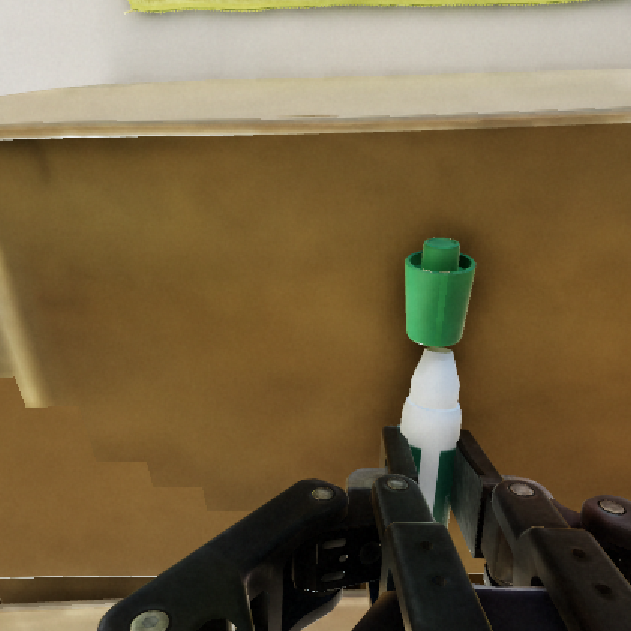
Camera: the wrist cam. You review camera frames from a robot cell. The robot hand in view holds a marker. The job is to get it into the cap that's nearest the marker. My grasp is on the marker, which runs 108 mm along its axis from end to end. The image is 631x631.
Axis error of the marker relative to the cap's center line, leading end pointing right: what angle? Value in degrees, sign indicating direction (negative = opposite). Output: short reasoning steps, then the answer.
Leading end at (439, 349)
30 mm back along its center line: (428, 443)
If it were straight, that would be at (431, 429)
The difference has a component of 2.2 px left
At about 3.21 px/mm, that's 2.2 / 3.21 = 0.7 mm
Its rear end leans asin(0.7 / 30) = 1° that way, so its leading end points right
Final answer: 1
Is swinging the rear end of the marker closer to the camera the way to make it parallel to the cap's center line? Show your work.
Leading end at (439, 349)
30 mm back along its center line: (428, 443)
If it were straight, that would be at (431, 429)
The difference has a component of 17.9 px closer to the camera
At about 2.01 px/mm, that's 17.9 / 2.01 = 8.9 mm
Its rear end leans asin(8.9 / 30) = 17° that way, so its leading end points farther from the camera
Final answer: no
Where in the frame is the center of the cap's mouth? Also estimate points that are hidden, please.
(433, 333)
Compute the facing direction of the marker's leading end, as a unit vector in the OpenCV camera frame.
[0.07, -0.98, -0.18]
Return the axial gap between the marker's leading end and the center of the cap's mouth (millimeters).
5.1
